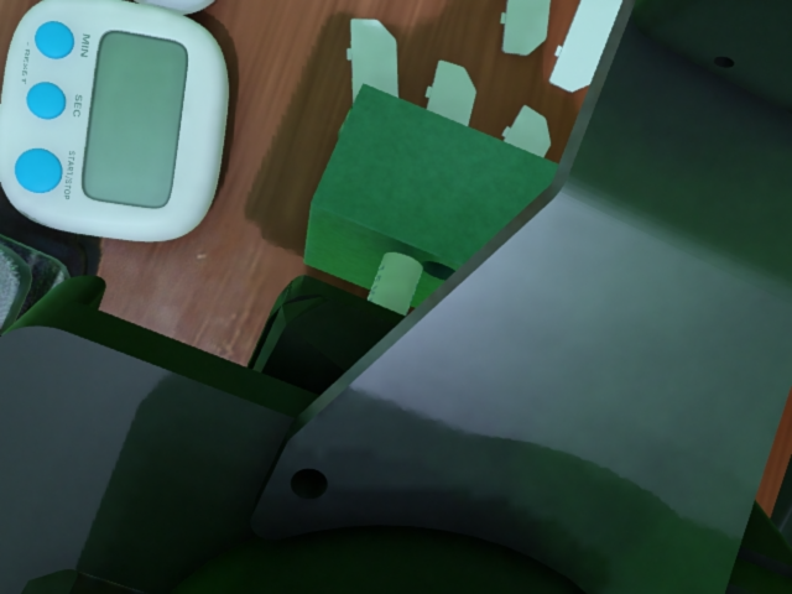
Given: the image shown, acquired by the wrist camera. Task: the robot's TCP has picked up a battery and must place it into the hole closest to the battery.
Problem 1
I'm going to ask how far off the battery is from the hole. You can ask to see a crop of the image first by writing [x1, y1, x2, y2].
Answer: [320, 170, 490, 340]
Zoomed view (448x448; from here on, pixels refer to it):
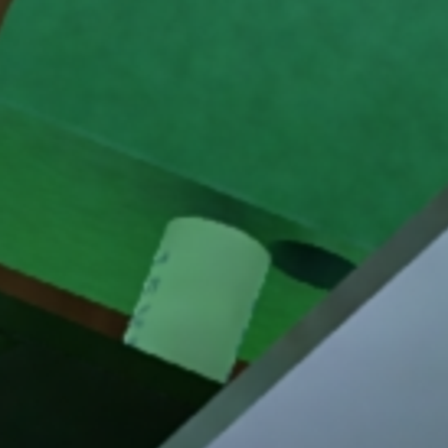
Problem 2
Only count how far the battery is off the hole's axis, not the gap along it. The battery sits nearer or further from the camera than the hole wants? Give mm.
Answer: Nearer, 5.3 mm.
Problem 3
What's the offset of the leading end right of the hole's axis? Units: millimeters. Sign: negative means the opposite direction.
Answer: -9.5
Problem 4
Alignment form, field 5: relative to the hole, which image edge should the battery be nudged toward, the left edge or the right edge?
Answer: Right edge
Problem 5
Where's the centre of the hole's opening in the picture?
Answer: (316, 267)
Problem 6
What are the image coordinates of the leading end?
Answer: (220, 238)
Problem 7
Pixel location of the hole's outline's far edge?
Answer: (308, 284)
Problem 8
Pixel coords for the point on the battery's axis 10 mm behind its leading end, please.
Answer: (185, 333)
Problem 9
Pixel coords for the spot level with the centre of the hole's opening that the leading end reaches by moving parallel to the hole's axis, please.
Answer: (230, 214)
